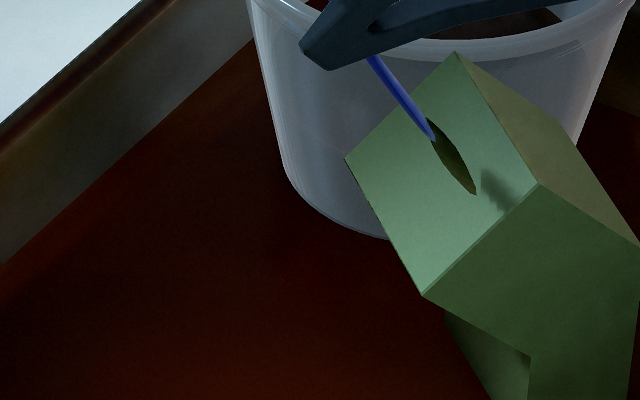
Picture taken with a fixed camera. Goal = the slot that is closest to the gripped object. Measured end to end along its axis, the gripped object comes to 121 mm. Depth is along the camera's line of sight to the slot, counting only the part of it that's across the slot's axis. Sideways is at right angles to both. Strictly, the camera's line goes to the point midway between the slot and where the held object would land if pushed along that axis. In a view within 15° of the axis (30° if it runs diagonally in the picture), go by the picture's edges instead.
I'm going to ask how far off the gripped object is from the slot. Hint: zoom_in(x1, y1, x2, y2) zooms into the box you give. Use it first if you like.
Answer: zoom_in(250, 0, 580, 330)
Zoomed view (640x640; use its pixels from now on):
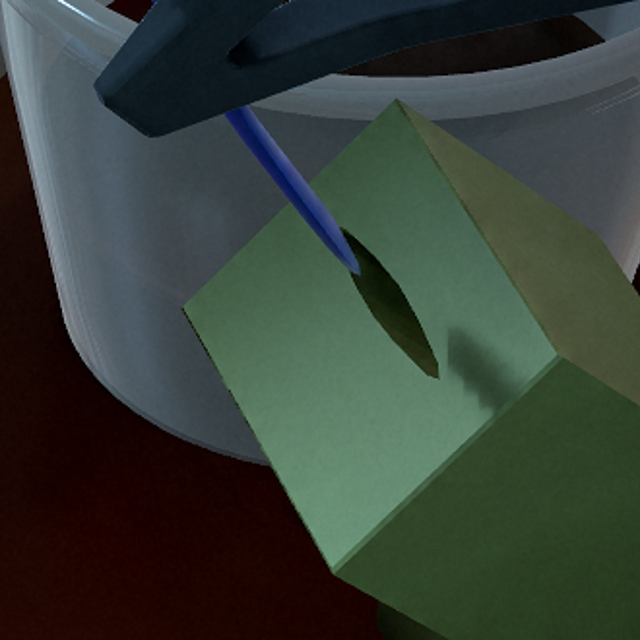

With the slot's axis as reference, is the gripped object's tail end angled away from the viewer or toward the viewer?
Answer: Toward

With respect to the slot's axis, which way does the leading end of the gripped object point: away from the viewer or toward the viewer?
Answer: Away

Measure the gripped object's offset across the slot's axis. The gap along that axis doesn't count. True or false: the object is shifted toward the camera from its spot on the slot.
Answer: True

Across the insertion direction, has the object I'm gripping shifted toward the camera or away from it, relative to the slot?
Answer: It has shifted toward the camera.

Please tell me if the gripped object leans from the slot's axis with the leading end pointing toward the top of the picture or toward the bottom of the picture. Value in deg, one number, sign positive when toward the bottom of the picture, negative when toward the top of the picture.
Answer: 10.4
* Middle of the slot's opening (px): (386,300)
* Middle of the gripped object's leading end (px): (323,223)
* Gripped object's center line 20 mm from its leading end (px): (281,163)
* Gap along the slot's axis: 25 mm
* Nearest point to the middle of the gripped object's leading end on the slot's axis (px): (277,232)
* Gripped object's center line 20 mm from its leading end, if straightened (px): (232,165)
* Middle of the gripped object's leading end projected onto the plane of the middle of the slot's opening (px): (432,292)
